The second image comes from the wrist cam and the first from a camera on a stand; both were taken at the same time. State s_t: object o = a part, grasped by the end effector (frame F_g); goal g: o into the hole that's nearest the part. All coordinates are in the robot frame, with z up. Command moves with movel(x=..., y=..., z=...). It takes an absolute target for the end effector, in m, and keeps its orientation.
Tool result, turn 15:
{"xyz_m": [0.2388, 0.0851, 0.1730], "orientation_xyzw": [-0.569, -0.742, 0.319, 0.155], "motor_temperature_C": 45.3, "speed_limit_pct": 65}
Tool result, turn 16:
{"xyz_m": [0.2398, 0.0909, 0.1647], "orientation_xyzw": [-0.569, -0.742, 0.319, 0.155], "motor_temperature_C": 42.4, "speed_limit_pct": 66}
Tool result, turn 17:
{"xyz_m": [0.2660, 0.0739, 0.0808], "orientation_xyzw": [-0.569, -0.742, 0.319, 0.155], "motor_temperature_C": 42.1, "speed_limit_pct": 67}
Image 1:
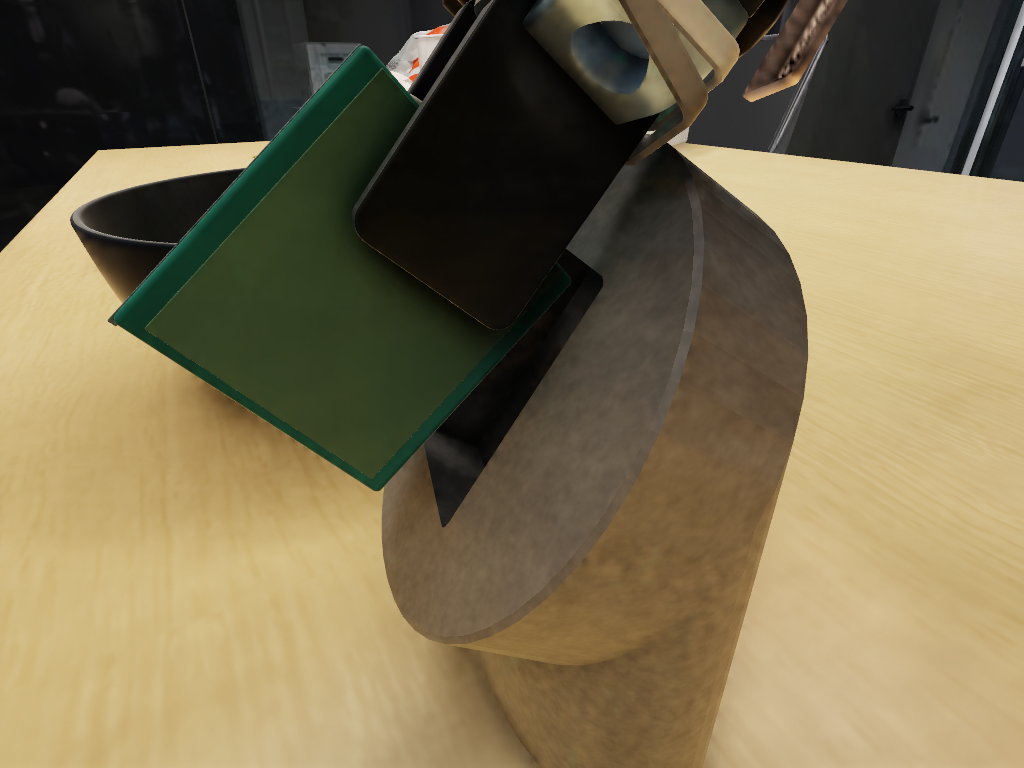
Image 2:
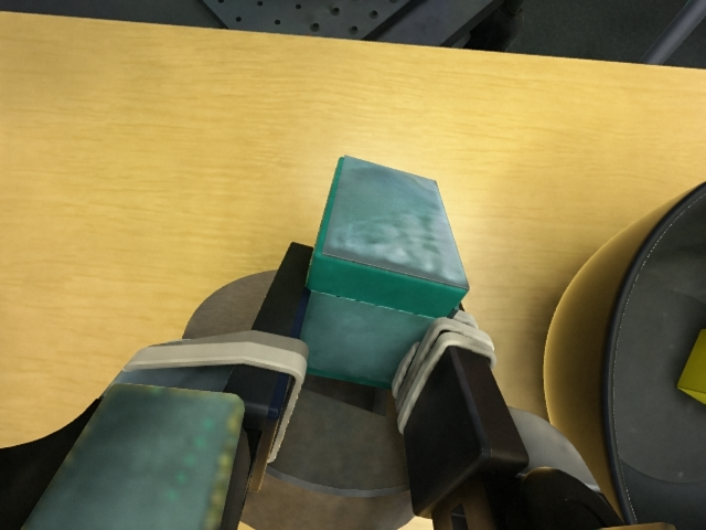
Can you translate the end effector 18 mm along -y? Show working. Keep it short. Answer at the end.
Now at [0.2660, 0.0739, 0.0808]
Move by [0.0000, -0.0180, 0.0000]
x: 0.2660 + 0.0000 = 0.2660
y: 0.0739 - 0.0180 = 0.0559
z: 0.0808 + 0.0000 = 0.0808
So: movel(x=0.2660, y=0.0559, z=0.0808)
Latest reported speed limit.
67%
